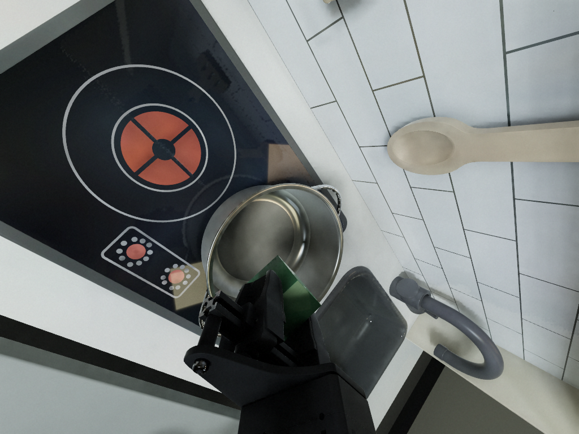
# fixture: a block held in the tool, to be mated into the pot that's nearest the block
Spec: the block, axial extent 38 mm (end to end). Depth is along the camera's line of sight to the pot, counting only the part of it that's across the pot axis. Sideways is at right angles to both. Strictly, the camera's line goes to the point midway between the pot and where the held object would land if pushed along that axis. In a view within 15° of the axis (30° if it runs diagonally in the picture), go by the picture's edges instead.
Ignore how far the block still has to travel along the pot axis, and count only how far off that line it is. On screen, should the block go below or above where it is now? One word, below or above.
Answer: above
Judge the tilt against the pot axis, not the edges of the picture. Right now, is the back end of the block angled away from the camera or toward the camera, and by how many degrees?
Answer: Toward the camera, 8 degrees
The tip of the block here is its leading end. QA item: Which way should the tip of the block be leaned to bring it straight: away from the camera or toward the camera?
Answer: The tip should be leaned 8° toward the camera.
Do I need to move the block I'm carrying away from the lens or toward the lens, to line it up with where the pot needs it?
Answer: I need to move it away from the lens.
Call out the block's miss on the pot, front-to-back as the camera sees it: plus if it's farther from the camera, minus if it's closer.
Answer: -5 mm
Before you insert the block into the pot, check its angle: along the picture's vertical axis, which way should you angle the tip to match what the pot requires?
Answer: Down
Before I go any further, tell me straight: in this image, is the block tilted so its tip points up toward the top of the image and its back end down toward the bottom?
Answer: Yes
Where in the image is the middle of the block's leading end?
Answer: (269, 283)
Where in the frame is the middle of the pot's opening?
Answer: (286, 261)
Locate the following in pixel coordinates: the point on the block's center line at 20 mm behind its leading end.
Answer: (278, 298)
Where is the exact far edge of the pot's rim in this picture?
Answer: (323, 294)
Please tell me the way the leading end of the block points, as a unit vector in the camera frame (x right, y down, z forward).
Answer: [-0.35, -0.23, 0.91]
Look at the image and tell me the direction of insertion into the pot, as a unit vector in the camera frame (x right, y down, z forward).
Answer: [-0.53, -0.21, 0.82]
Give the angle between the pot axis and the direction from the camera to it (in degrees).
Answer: 39
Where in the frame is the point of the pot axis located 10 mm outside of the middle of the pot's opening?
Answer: (293, 266)
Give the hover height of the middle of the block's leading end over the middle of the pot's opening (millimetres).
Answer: 6
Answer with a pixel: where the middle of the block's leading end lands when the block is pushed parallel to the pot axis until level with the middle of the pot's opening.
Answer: (266, 279)
